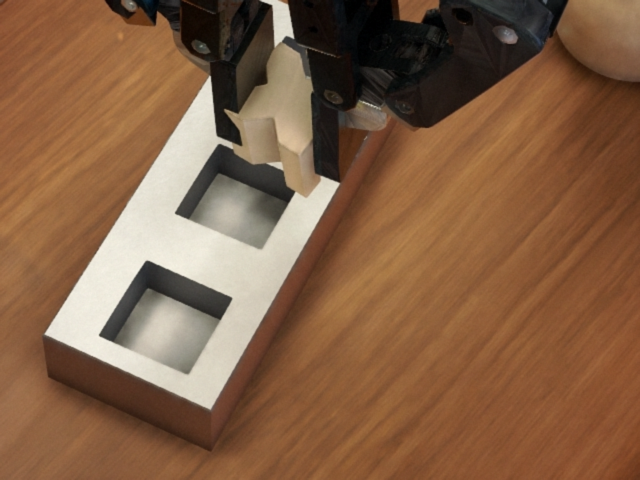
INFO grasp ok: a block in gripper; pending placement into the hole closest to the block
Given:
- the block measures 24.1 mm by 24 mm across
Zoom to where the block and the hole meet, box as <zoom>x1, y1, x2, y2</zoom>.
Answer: <zoom>120, 0, 470, 350</zoom>
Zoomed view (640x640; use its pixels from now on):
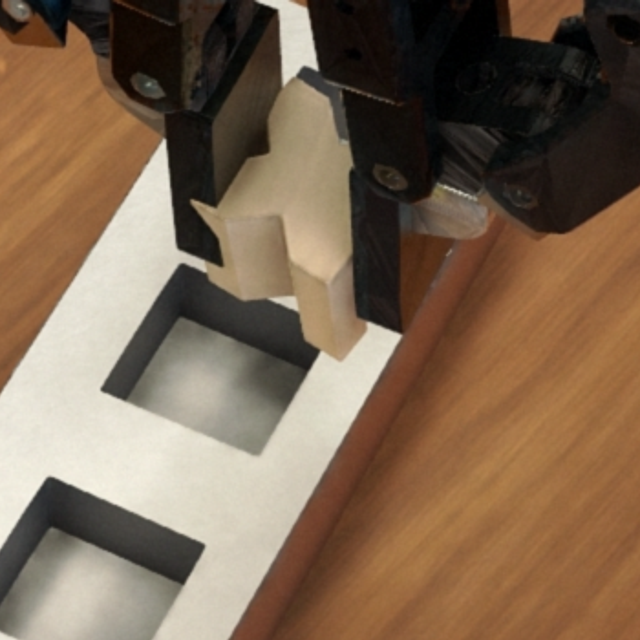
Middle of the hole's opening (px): (217, 358)
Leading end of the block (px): (323, 261)
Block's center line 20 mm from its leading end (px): (312, 195)
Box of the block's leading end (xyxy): [207, 160, 439, 365]
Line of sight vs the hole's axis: 33°
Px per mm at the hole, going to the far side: 5.6
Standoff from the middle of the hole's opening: 0.027 m
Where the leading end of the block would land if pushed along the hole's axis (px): (316, 362)
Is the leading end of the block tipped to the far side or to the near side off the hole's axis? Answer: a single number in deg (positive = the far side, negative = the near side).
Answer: +7
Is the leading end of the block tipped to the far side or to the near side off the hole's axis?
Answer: Far side
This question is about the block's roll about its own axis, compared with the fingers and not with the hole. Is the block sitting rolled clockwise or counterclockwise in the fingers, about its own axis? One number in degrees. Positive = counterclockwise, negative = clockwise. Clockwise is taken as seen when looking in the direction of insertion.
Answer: -11
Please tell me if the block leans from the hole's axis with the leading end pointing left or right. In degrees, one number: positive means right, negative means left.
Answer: +6
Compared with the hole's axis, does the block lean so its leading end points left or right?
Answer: Right
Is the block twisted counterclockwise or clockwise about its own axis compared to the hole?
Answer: Clockwise
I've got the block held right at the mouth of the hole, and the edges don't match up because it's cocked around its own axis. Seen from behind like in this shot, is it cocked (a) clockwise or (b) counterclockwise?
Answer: a
